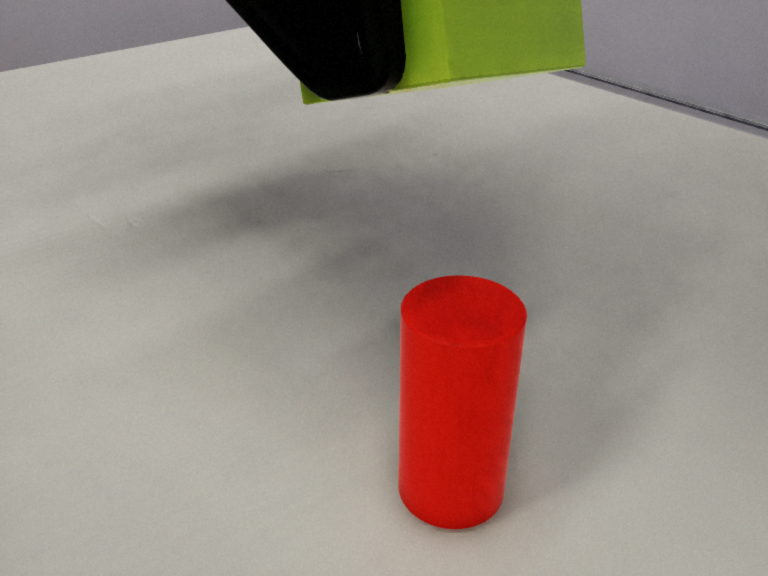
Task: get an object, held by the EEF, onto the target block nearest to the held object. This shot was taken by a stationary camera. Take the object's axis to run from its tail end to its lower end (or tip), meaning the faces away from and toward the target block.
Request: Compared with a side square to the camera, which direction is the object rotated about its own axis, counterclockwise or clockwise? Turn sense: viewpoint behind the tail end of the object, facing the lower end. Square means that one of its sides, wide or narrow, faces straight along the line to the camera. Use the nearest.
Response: clockwise
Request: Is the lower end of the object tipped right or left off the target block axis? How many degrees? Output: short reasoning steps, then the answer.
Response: Lower end at [458, 84]
10 mm back along its center line: [451, 20]
If it were straight, that would be at [462, 21]
The difference has a component of 10.9 px left
At about 6.26 px/mm, that's 10.9 / 6.26 = 1.7 mm
Its tail end leans asin(1.7 / 10) = 10° that way, so its lower end points right
Final answer: right, 10°
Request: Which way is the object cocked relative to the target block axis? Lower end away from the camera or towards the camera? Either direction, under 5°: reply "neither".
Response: towards
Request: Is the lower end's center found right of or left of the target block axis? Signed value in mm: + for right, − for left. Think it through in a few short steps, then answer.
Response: Lower end at [458, 84], target block at [463, 307]
Gap along the axis ≈ 43.3 mm
Pushed straight on, it lands at [446, 301]
Its miss has a component of 17.0 px left
Scale that way ≈ 5.12 px/mm
Offset = 17.0 / 5.12 = 3.3 mm
Final answer: -3.3
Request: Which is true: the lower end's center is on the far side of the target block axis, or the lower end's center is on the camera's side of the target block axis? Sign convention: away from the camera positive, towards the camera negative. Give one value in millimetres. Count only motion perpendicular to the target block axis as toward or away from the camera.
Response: 1.9
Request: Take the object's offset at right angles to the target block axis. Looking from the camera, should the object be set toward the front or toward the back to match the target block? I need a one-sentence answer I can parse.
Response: It should be set toward the front.
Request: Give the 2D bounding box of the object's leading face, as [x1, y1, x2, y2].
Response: [302, 66, 586, 105]
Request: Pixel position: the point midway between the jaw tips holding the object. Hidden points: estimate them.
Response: [410, 69]
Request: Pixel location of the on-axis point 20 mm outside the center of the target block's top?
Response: [469, 216]
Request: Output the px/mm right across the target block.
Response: 5.2
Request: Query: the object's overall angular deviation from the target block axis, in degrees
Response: 21°
